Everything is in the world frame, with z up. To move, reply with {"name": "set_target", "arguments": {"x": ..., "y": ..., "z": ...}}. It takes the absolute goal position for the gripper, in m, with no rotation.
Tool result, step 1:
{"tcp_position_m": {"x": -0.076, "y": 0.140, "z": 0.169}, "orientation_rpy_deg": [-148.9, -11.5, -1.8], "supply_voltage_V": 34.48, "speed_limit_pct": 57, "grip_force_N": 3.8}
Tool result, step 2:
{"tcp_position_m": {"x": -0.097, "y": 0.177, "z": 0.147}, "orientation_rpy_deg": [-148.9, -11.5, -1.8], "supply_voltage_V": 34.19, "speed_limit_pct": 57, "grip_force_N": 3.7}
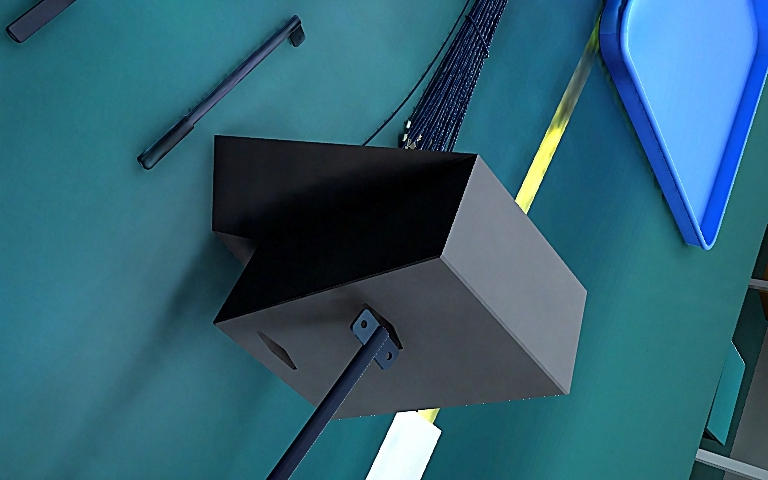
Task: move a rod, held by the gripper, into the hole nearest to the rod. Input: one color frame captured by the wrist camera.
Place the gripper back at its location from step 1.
{"name": "set_target", "arguments": {"x": -0.076, "y": 0.140, "z": 0.169}}
